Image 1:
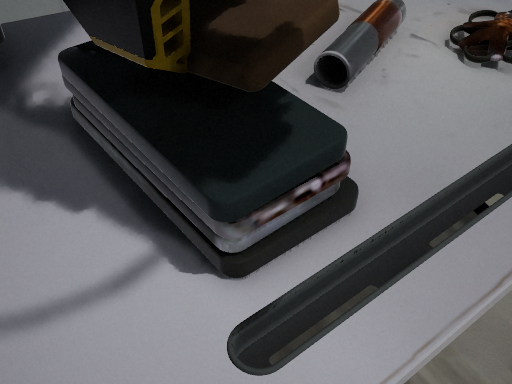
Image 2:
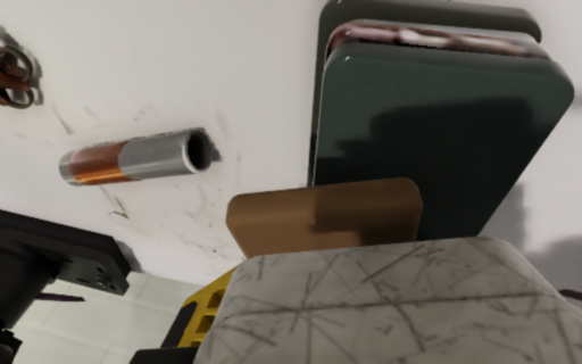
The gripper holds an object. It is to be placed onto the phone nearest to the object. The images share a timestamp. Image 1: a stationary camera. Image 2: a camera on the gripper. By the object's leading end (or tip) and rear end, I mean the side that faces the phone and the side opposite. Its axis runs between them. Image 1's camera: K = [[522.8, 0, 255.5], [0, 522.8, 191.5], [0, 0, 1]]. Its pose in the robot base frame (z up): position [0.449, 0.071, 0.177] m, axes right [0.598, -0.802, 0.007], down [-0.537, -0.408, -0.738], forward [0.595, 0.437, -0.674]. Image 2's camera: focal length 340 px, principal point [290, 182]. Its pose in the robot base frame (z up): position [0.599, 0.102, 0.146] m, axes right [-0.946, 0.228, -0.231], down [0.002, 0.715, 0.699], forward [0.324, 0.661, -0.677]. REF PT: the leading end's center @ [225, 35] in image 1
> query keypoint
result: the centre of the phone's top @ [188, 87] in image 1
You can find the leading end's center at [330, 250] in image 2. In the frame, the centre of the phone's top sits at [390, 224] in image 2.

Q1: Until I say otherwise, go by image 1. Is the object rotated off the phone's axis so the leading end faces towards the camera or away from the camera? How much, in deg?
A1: 3 degrees away
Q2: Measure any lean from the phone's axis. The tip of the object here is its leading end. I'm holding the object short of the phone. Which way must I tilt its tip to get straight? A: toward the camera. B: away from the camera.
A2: A
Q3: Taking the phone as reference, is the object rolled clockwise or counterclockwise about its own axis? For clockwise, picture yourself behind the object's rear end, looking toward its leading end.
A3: Counterclockwise
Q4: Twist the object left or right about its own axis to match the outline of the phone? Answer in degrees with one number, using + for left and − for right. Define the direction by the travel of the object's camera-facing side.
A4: 11
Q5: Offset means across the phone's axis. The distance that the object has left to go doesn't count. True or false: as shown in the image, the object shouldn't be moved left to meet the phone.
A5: False
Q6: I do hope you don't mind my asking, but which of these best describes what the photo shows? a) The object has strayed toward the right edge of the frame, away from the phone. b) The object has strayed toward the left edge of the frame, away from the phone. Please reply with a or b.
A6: a
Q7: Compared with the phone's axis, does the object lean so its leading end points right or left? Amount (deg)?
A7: 14 degrees right
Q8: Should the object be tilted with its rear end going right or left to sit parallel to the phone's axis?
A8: Right
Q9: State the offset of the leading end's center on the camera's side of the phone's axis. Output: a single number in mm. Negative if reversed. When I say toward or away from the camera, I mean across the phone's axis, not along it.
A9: -15
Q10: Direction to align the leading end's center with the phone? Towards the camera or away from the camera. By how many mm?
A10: 15 mm towards
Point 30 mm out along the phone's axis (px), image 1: [182, 28]
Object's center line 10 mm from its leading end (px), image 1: [219, 16]
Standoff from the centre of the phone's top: 19 mm
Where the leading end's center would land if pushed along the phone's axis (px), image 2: [336, 216]
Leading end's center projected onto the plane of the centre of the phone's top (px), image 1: [226, 70]
